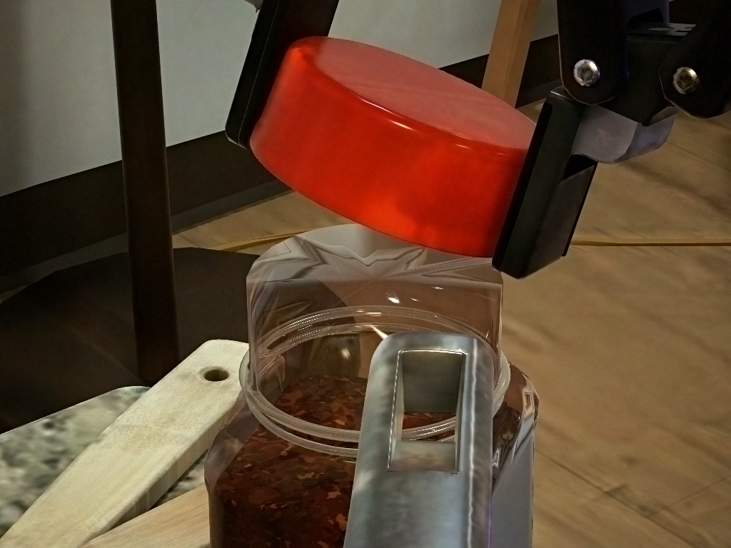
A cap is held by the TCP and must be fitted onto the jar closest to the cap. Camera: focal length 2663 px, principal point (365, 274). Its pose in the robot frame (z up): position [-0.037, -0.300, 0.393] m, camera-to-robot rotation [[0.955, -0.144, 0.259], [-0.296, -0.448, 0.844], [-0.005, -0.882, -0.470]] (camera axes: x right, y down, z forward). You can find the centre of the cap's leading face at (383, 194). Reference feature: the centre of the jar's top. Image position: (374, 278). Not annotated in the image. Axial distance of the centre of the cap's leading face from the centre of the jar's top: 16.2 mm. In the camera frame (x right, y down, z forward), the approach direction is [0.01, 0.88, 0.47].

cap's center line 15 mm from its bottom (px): (411, 125)
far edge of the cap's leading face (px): (374, 154)
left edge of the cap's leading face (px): (247, 144)
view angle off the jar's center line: 61.9 degrees
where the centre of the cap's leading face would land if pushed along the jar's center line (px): (383, 267)

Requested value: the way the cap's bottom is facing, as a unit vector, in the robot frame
[-0.39, -0.05, -0.92]

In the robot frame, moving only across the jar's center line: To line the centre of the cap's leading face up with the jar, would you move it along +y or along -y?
-y

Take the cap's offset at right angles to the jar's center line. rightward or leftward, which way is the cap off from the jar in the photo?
rightward

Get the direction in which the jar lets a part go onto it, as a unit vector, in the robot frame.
[0.00, 0.00, -1.00]

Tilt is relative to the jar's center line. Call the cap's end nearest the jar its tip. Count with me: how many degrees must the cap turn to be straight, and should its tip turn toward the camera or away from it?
10.5 degrees, away from the camera.

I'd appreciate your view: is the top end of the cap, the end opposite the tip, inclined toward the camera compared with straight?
No

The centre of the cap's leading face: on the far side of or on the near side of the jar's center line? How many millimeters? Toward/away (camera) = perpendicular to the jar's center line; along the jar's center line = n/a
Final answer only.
far side, 4 mm
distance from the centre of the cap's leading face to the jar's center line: 5 mm
